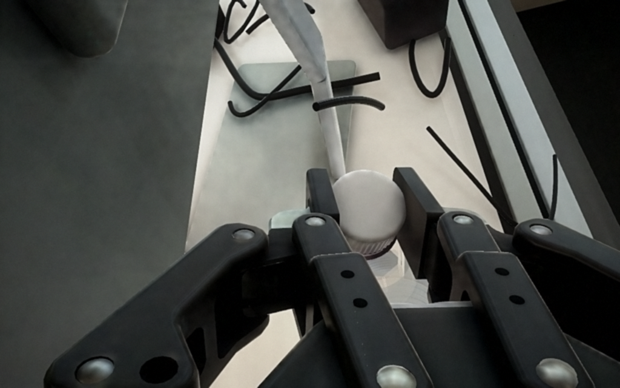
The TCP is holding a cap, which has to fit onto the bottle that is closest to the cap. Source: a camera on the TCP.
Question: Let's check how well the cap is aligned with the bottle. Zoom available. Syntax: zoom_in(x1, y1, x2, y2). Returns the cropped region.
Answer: zoom_in(290, 150, 460, 320)
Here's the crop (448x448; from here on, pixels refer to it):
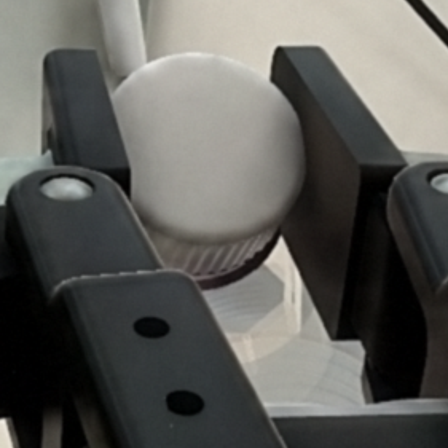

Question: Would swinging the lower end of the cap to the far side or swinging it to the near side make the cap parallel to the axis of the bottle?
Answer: Near side

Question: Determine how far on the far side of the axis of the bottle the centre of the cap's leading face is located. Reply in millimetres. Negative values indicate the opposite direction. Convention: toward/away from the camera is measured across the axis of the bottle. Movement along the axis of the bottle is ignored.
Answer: 4.1

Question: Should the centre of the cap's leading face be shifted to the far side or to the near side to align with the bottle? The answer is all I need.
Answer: Near side

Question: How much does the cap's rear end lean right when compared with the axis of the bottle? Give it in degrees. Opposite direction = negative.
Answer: 16

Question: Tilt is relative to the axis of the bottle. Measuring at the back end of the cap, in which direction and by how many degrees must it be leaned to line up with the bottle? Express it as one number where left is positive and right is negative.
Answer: +16°

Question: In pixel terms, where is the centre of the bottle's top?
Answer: (222, 275)

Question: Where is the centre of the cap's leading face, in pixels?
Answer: (181, 194)

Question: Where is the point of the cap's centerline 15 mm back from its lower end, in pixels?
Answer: (202, 147)

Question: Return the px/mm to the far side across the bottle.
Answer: 6.5

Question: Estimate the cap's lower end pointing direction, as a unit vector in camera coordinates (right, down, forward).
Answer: [-0.08, 0.44, 0.90]

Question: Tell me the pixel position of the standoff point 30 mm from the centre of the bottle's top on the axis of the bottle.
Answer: (195, 172)

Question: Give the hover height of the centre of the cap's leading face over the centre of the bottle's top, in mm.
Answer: 18.1 mm

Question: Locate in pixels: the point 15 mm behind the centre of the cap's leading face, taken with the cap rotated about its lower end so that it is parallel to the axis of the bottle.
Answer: (164, 137)

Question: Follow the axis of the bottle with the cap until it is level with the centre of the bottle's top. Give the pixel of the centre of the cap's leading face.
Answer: (199, 254)

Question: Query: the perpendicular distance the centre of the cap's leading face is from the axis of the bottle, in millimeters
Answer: 4.8 mm
